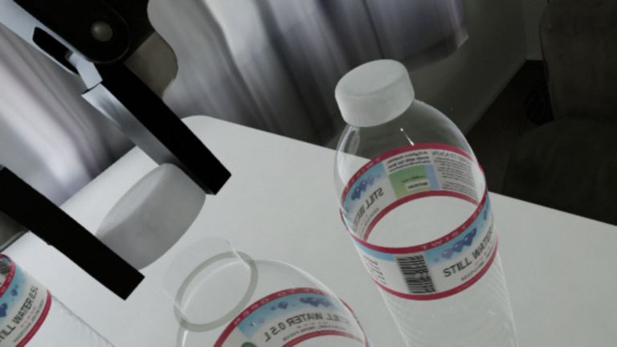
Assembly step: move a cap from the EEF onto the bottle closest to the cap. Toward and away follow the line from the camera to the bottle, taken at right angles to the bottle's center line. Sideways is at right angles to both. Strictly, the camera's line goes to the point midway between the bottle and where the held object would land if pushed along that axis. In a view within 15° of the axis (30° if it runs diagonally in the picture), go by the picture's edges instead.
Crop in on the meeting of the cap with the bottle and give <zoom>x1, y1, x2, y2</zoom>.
<zoom>20, 137, 230, 347</zoom>
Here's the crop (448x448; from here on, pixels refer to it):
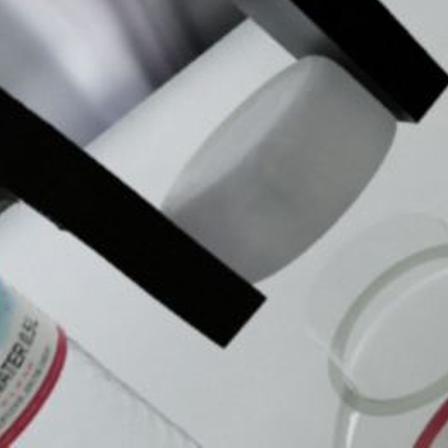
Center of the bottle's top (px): (378, 277)
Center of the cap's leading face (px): (314, 193)
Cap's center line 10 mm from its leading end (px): (252, 140)
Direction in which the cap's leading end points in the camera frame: [0.61, 0.68, 0.41]
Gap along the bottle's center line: 16.6 mm
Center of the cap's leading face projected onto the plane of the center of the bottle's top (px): (382, 275)
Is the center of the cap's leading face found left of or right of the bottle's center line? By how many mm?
Right, 0.6 mm
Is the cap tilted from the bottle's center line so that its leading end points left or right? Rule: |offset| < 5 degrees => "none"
Right
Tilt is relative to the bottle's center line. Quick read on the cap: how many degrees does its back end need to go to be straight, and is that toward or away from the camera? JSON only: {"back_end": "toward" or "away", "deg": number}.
{"back_end": "toward", "deg": 14.6}
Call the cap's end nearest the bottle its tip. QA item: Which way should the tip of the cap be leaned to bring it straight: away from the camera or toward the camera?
The tip should be leaned 14.6° away from the camera.
